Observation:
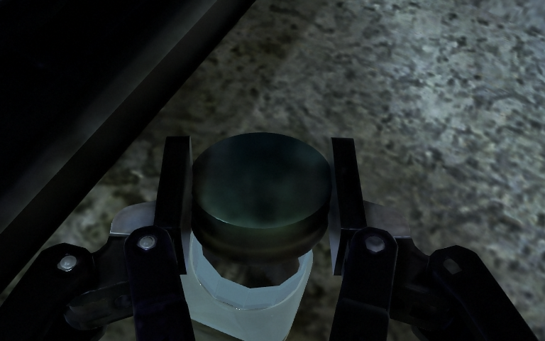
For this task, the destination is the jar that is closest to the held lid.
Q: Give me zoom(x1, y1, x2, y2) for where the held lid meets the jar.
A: zoom(110, 110, 340, 340)
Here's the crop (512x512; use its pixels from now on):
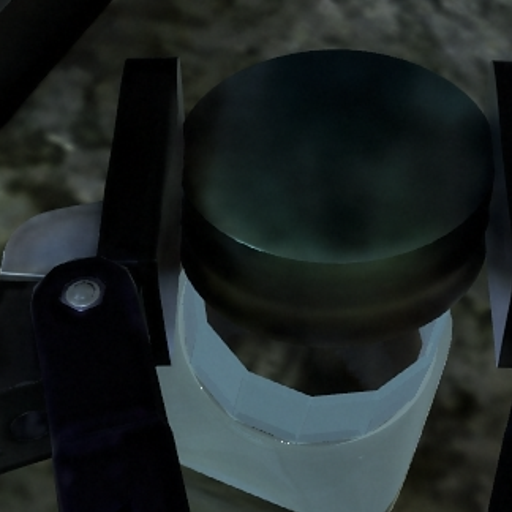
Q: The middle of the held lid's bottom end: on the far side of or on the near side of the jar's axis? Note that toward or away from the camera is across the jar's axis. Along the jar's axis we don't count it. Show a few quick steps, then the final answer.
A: Bottom at (333, 227), jar at (321, 284)
Gap along the axis ≈ 10.8 mm
Pushed straight on, it lands at (320, 267)
Its miss has a component of 16.3 px to the far side
Scale that way ≈ 5.68 px/mm
Offset = 16.3 / 5.68 = 2.9 mm
Answer: far side
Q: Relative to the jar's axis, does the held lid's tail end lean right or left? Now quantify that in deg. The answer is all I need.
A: 12° left
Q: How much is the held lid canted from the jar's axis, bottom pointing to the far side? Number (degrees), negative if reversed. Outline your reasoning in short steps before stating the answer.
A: Bottom at (333, 227)
10 mm back along its center line: (334, 175)
If it were straight, that would be at (346, 187)
The difference has a component of 9.0 px to the far side
At about 5.8 px/mm, that's 9.0 / 5.8 = 1.6 mm
Its tail end leans asin(1.6 / 10) = 9° that way, so its bottom points to the near side
Answer: -9
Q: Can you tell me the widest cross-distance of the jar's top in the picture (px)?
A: 262
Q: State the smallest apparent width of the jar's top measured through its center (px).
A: 221
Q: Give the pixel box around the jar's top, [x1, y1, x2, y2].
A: [191, 179, 448, 404]
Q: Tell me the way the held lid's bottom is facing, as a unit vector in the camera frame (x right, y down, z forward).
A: [-0.02, 0.76, 0.64]
